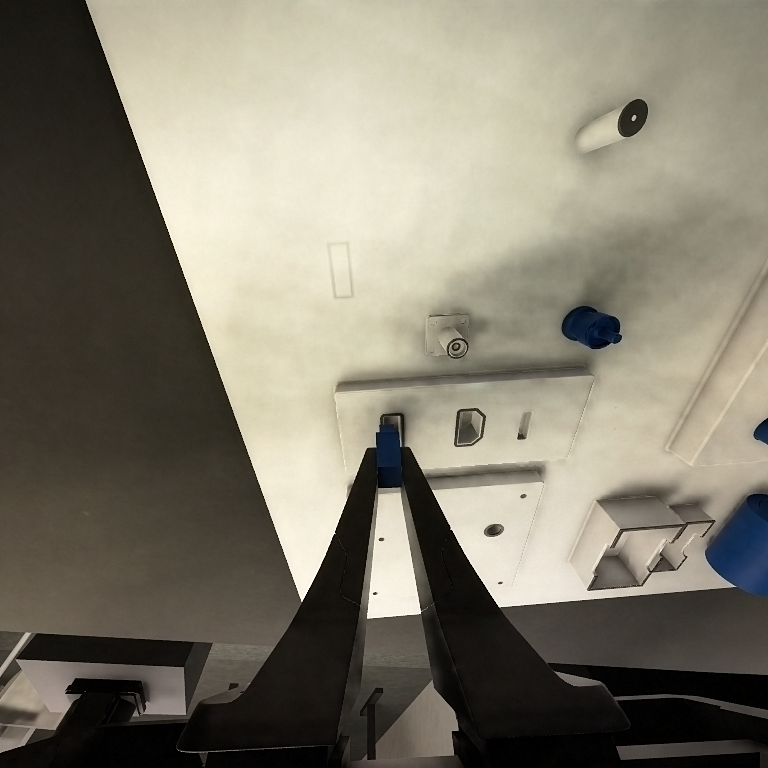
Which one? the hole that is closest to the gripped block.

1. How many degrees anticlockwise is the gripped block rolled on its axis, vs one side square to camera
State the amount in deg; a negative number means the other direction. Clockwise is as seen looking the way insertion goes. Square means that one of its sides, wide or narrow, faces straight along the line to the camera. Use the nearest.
-2
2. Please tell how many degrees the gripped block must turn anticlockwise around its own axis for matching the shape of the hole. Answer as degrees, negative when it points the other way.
2
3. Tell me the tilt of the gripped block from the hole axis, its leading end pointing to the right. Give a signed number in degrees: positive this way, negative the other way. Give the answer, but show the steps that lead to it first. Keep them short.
Leading end at (387, 442)
20 mm back along its center line: (388, 468)
If it were straight, that would be at (390, 474)
The difference has a component of 0.6 px to the left
At about 2.52 px/mm, that's 0.6 / 2.52 = 0.2 mm
Its tail end leans asin(0.2 / 20) = 1° that way, so its leading end points to the right
=> 1
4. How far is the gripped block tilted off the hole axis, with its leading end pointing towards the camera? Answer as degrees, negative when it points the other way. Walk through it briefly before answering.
If it were straight, the gripped block would be seen about 40° from end-on
It's seen about 31° from end-on
Its tail end leans 40 - 31 = 9° nearer to the camera, so its leading end points further from the camera
=> -9
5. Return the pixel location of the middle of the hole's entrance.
(392, 433)
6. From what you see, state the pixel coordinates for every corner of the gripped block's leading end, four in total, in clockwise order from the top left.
(379, 424), (394, 424), (394, 458), (380, 459)
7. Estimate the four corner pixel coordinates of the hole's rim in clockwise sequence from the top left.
(383, 417), (400, 416), (401, 448), (385, 449)
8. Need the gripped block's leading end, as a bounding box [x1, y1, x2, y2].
[379, 424, 394, 459]
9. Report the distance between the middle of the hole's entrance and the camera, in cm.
13.6 cm
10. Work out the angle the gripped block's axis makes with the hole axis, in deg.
9°
